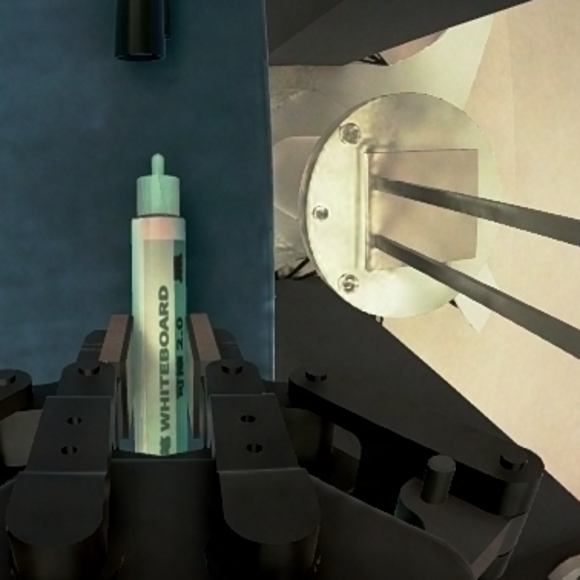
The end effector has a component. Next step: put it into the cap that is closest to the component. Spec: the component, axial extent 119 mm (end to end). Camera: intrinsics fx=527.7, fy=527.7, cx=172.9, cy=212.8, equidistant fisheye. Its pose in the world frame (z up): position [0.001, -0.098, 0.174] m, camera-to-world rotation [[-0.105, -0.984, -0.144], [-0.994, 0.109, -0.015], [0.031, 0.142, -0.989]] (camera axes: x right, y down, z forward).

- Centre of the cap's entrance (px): x=139, y=58
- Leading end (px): x=157, y=153
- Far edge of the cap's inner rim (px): x=139, y=61
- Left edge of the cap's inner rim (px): x=117, y=58
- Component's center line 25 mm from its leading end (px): x=158, y=235
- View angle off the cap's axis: 81 degrees
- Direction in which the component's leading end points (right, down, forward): [-0.01, -0.99, 0.12]
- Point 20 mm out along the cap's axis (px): x=140, y=121
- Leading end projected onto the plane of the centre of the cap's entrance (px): x=156, y=55
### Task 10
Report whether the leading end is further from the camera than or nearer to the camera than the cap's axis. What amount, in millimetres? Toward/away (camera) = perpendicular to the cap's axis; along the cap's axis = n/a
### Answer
Hard to tell from this view: probably between 12.0 mm nearer and 1.0 mm further. A closer look or another angle would help.
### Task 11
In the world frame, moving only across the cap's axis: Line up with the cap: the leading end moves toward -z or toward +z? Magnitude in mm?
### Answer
Can't tell exactly from this view: probably between 12.0 mm -z and 2.0 mm +z. A closer look or another angle would help.
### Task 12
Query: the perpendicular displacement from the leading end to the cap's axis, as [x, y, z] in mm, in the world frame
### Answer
[0.5, 5.3, -4.4]
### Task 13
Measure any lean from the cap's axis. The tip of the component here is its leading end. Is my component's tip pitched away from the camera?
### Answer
Yes.
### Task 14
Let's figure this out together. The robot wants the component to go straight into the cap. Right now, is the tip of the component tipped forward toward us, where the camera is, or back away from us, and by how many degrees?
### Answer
Back away from us, 15 degrees.
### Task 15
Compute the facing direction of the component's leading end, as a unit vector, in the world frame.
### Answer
[0.96, -0.10, -0.26]
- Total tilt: 15 degrees
